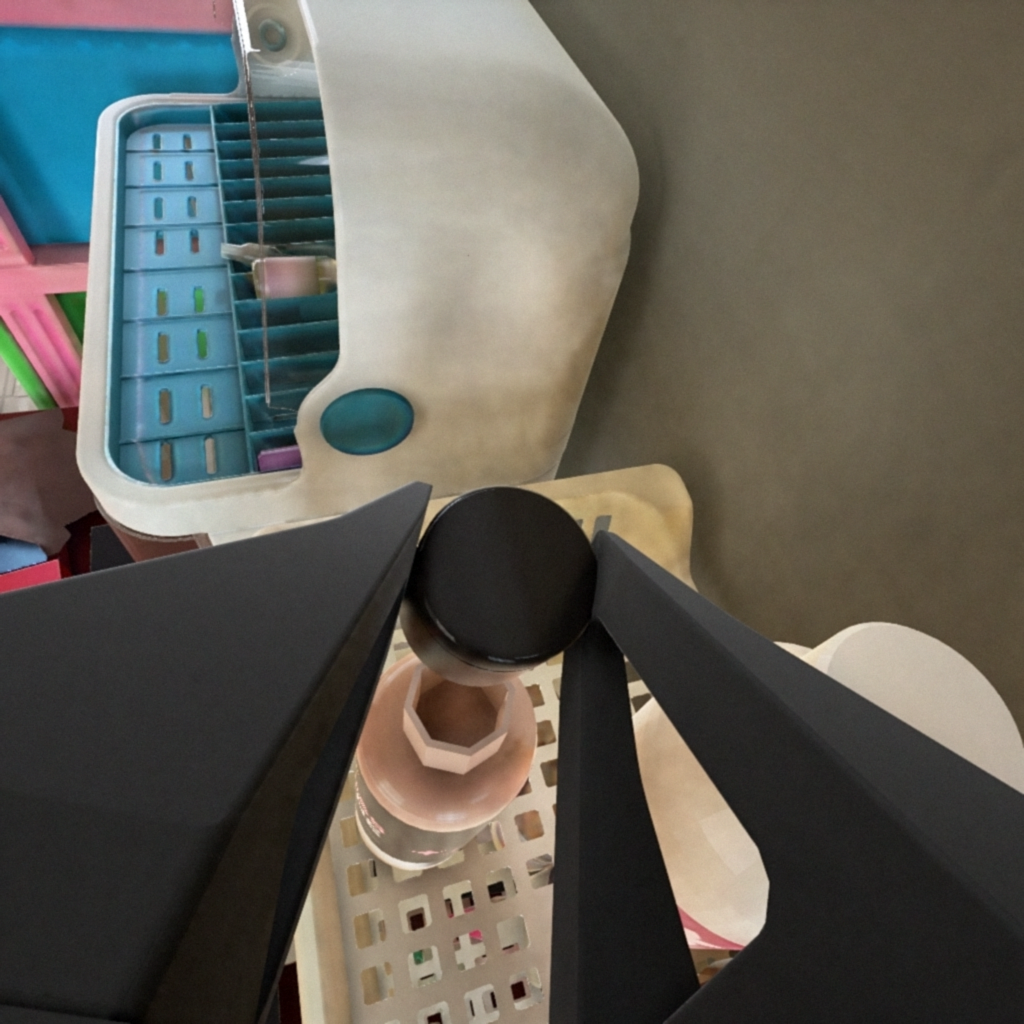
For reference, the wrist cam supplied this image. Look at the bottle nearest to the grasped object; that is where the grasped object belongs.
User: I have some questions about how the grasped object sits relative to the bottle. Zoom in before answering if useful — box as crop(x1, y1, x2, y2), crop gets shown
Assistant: crop(340, 460, 660, 780)
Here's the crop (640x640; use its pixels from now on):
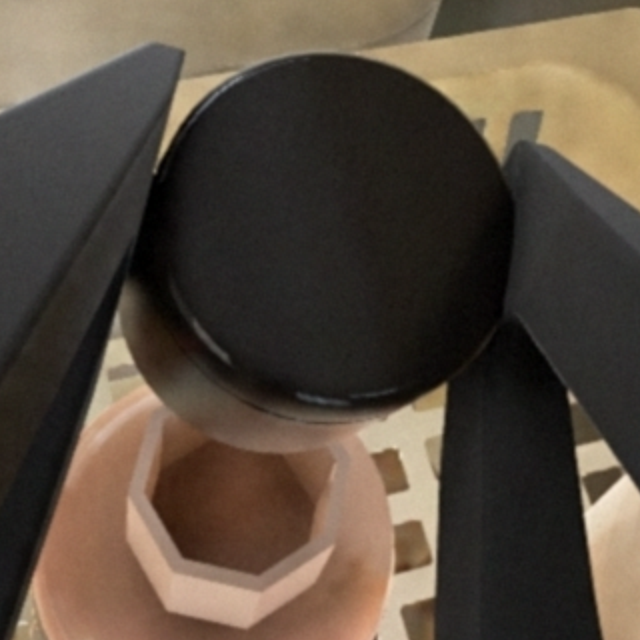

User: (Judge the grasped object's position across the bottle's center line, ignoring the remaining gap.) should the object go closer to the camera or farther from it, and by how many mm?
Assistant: closer to the camera, 7 mm

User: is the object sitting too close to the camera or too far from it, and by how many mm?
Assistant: too far from the camera, 7 mm

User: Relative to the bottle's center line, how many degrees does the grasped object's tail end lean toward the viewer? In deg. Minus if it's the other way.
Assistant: 10

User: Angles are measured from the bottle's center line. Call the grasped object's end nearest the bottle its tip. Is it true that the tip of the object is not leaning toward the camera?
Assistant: Yes

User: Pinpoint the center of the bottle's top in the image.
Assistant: (242, 476)

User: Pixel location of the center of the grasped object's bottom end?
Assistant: (279, 288)

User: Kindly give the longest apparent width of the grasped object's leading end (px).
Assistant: 321 px

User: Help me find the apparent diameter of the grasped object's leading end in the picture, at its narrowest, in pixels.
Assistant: 308 px

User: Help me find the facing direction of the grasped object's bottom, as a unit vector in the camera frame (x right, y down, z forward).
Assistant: [-0.23, 0.38, 0.90]

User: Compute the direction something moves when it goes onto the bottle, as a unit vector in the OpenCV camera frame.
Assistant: [-0.15, 0.55, 0.82]

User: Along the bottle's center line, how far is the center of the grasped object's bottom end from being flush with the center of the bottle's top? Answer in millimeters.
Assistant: 27 mm

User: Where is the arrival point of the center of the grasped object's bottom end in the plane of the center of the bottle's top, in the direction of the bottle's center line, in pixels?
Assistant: (251, 403)

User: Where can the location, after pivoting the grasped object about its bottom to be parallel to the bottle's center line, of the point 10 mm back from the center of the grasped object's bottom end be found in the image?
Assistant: (292, 232)

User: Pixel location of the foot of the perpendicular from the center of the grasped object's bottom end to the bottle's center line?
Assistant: (268, 372)
